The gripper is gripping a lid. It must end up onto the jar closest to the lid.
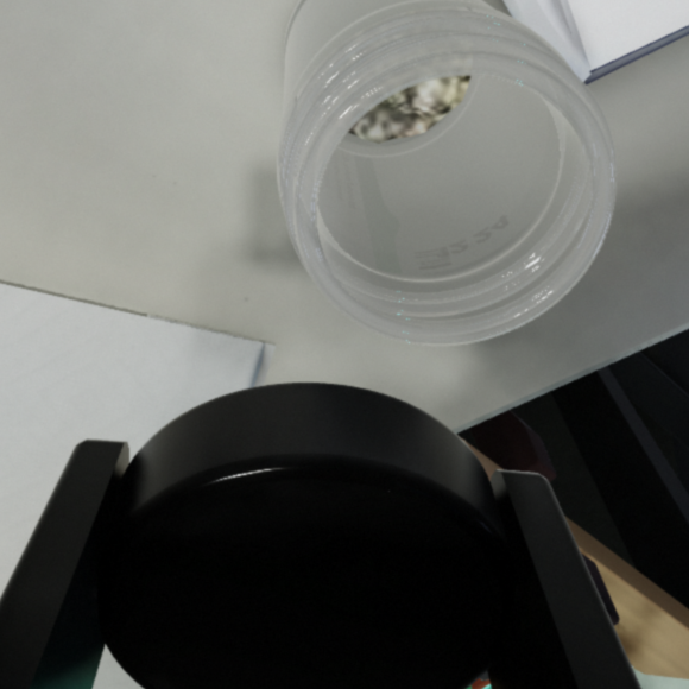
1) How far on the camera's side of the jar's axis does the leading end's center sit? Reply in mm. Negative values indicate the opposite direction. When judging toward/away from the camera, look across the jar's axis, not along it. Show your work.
Leading end at (304, 532), jar at (454, 215)
Gap along the axis ≈ 20.8 mm
Pushed straight on, it lands at (303, 427)
Its miss has a component of 184.1 px further from the camera
Scale that way ≈ 5.79 px/mm
Offset = 184.1 / 5.79 = 31.8 mm
So: -31.8
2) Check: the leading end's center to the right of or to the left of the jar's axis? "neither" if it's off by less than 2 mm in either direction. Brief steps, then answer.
Leading end at (304, 532), jar at (454, 215)
Gap along the axis ≈ 20.8 mm
Pushed straight on, it lands at (303, 427)
Its miss has a component of 183.7 px to the left
Scale that way ≈ 6.94 px/mm
Offset = 183.7 / 6.94 = 26.5 mm
So: Left
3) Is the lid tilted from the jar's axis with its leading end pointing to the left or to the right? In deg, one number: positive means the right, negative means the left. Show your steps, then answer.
Leading end at (304, 532)
10 mm back along its center line: (305, 598)
If it were straight, that would be at (305, 597)
The difference has a component of 0.4 px to the left
At about 8.28 px/mm, that's 0.4 / 8.28 = 0.0 mm
Its back end leans asin(0.0 / 10) = 0° that way
So: 0
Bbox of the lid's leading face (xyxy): [114, 380, 495, 650]
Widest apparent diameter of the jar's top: 332 px
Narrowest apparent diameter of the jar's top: 290 px
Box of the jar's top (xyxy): [293, 52, 618, 349]
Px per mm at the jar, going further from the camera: 6.8
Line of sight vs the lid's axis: 49°
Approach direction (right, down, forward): [0.00, -0.47, 0.88]
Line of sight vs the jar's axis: 27°
